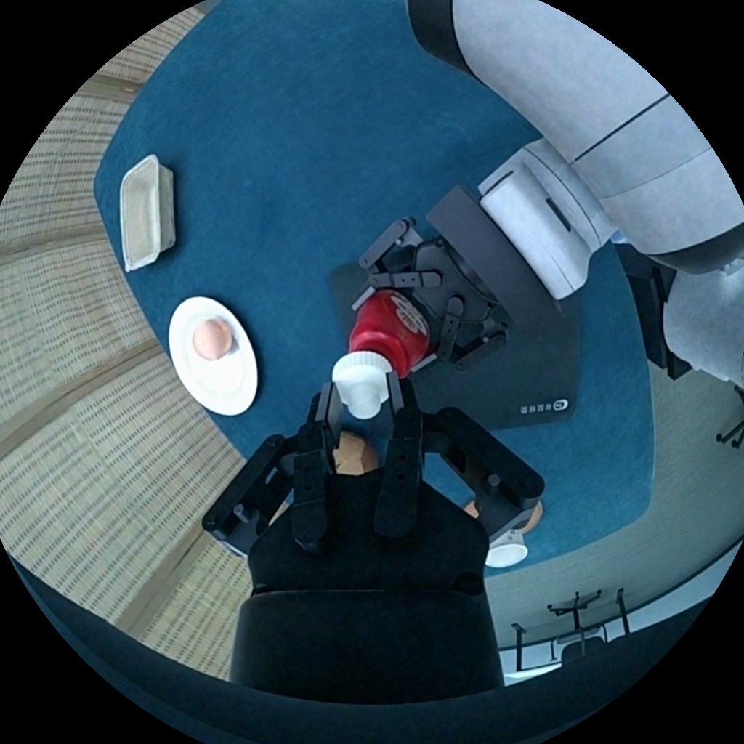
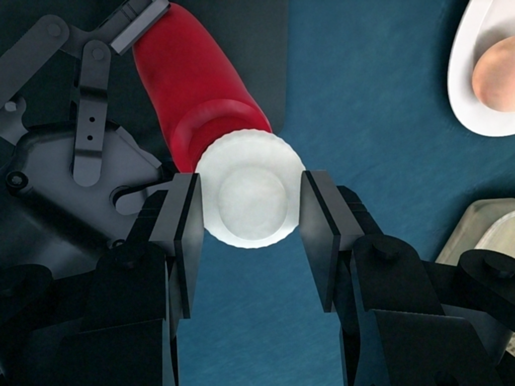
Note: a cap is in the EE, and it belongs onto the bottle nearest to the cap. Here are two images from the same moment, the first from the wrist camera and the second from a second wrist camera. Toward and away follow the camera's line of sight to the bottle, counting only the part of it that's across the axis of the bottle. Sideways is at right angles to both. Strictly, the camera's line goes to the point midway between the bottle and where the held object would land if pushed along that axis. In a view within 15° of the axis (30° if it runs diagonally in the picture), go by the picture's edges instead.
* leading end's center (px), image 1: [362, 374]
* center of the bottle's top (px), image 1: [372, 366]
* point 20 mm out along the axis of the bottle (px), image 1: [365, 378]
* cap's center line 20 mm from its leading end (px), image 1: [363, 396]
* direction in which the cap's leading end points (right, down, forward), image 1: [-0.06, -0.68, 0.73]
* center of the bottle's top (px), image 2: [232, 165]
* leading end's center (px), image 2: [249, 184]
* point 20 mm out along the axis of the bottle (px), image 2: [245, 196]
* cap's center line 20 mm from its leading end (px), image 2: [252, 200]
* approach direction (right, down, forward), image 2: [-0.28, -0.57, 0.77]
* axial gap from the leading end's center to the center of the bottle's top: 13.0 mm
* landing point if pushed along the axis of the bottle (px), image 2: [240, 165]
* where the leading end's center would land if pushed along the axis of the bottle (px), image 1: [367, 366]
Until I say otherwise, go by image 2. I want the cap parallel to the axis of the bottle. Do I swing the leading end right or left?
left
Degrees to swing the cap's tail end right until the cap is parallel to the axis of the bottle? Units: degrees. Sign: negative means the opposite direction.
4
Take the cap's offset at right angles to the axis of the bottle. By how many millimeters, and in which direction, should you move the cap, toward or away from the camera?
1.5 mm toward the camera
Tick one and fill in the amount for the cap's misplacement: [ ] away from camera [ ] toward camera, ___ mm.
Away from camera, 1.5 mm
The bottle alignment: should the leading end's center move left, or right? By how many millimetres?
3.1 mm left
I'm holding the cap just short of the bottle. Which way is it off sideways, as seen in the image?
Right.
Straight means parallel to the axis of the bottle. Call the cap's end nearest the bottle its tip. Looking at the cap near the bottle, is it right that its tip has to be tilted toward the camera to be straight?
Yes
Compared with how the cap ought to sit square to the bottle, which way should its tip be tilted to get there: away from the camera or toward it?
Toward it
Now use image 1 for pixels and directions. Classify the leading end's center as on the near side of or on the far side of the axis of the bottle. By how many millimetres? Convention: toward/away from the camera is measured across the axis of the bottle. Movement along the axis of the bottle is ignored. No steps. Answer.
1.9 mm to the far side
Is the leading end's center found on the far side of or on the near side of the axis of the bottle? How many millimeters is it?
1.9 mm to the far side
